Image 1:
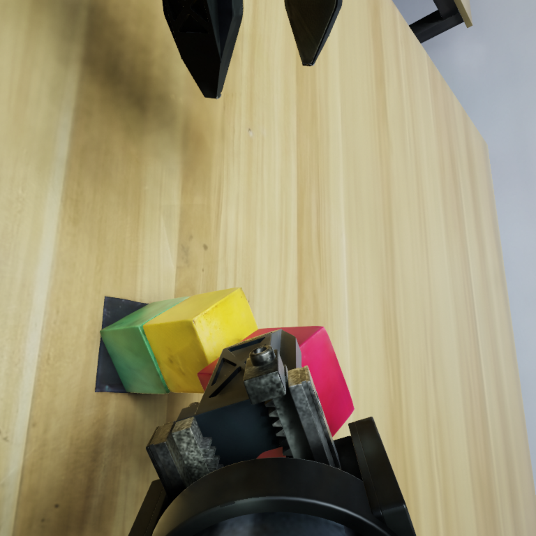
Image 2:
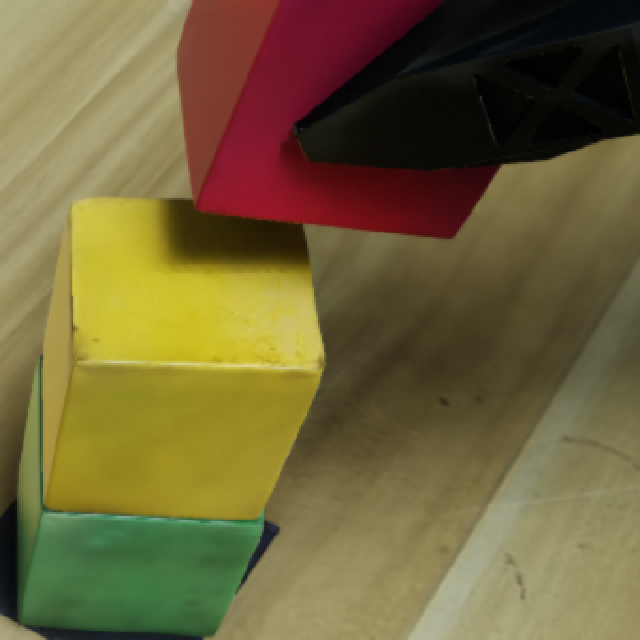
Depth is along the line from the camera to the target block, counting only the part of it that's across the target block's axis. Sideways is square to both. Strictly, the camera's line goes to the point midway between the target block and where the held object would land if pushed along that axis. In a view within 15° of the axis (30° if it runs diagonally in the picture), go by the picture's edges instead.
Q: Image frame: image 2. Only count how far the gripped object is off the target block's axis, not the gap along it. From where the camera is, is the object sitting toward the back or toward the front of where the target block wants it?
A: back

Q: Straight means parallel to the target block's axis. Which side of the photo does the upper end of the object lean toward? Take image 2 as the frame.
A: The right.

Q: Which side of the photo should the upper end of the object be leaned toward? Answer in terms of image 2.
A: The left.

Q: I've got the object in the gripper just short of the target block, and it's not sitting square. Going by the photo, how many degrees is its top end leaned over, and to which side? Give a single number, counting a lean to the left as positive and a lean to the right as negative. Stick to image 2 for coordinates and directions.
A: -6°

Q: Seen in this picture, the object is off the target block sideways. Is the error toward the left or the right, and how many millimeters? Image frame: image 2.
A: Toward the right, 10.4 mm

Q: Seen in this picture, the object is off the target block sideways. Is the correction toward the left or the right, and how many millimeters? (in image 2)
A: Toward the left, 10.4 mm

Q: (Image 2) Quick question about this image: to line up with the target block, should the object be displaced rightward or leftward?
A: It should be displaced leftward.
